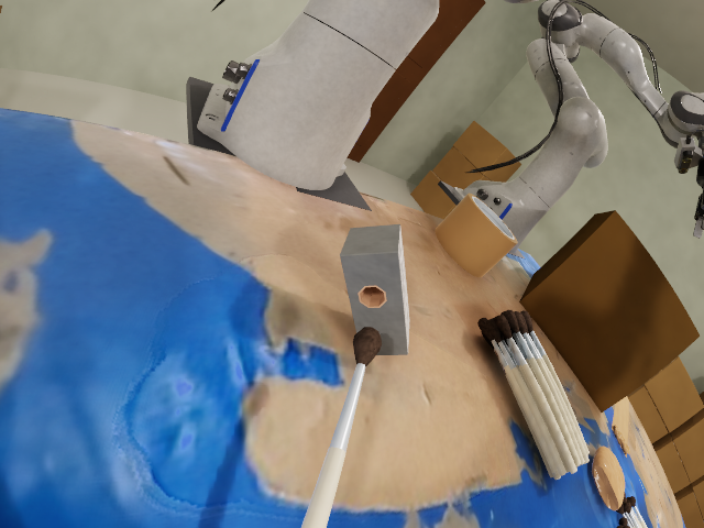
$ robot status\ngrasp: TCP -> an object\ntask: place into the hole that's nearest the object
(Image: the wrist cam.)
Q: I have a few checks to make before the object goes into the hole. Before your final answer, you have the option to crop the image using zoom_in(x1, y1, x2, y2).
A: zoom_in(280, 240, 470, 430)
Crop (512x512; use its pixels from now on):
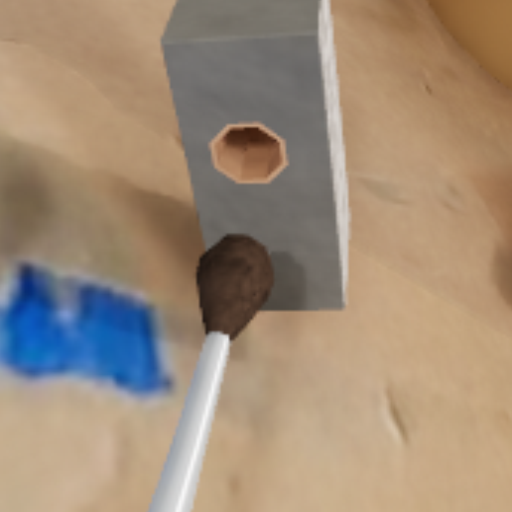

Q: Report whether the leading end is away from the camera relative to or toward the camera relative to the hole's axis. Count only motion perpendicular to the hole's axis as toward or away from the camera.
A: Toward

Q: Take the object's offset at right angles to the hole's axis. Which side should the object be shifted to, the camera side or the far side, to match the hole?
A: The far side, 4 mm.

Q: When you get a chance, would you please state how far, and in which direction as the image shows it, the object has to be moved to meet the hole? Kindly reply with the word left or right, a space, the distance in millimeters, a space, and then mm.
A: left 2 mm

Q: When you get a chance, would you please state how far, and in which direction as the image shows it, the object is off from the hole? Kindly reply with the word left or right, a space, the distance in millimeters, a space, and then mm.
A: right 2 mm

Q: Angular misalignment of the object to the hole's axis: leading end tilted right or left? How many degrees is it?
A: Right, 3°

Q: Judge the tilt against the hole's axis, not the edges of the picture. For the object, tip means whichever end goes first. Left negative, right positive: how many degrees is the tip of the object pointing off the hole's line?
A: 3°

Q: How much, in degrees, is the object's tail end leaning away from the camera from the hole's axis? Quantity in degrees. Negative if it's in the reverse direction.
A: 4

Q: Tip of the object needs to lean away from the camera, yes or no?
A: Yes
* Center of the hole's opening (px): [248, 154]
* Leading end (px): [243, 246]
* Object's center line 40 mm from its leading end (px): [186, 451]
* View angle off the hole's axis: 38°
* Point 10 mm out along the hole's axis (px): [242, 186]

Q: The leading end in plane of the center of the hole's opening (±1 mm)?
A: No
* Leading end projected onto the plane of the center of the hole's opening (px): [261, 140]
